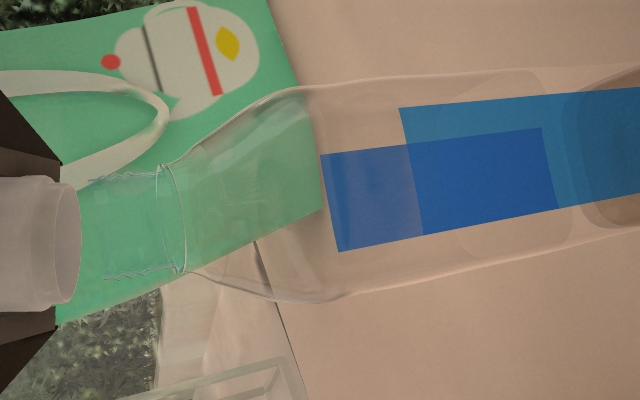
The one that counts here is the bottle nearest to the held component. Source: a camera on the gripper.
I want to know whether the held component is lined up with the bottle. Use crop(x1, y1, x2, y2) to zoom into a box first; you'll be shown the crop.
crop(0, 120, 240, 360)
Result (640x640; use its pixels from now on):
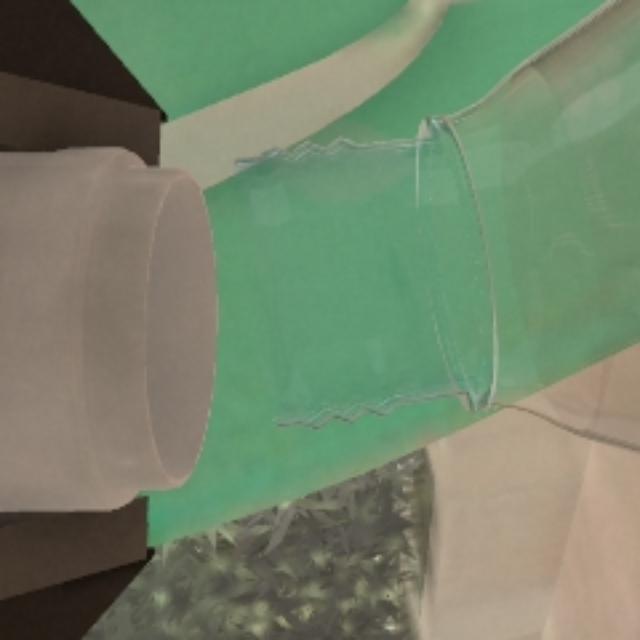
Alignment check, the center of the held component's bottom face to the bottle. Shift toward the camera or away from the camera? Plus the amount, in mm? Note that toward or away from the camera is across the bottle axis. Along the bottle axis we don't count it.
Hard to tell from this view: probably between 12.0 mm toward and 3.0 mm away. A closer look or another angle would help.
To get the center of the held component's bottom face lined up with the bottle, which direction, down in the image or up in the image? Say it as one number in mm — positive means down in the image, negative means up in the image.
-2.0
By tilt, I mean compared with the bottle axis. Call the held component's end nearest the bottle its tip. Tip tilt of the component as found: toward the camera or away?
As found, the tip is tilted 13° toward the camera.
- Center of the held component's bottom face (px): x=184, y=327
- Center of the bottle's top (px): x=279, y=290
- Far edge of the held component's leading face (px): x=218, y=326
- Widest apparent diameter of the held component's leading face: 321 px
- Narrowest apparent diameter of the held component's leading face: 76 px
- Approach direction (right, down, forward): [0.90, -0.14, 0.41]
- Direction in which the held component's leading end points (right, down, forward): [0.98, 0.00, 0.18]
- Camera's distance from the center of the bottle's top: 15.8 cm
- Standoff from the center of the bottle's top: 8.6 mm
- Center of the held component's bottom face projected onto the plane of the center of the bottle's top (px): x=282, y=311
